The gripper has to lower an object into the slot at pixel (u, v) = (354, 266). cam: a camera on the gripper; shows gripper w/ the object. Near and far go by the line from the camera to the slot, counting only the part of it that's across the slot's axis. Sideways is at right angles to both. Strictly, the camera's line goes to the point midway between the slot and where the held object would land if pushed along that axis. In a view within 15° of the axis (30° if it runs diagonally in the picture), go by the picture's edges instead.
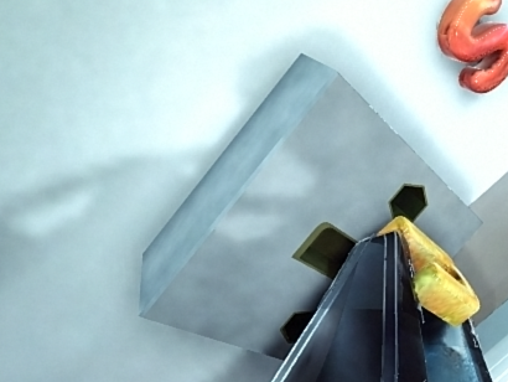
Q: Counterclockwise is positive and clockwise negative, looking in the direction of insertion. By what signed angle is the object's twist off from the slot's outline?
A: -2°

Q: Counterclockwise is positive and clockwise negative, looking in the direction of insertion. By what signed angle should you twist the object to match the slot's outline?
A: +2°

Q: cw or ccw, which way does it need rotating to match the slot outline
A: ccw

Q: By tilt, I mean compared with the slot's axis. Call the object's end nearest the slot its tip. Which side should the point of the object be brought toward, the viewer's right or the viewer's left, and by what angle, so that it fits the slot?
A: The viewer's left, 7°

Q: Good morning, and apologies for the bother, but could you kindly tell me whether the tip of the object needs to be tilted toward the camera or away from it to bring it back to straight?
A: Away

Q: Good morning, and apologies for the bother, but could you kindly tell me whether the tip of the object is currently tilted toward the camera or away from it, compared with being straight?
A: Toward

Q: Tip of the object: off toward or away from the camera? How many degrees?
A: Toward, 7°

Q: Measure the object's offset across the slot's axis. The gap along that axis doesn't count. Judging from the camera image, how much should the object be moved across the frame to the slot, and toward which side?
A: 15 mm toward the left

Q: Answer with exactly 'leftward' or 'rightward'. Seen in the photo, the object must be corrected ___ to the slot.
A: leftward
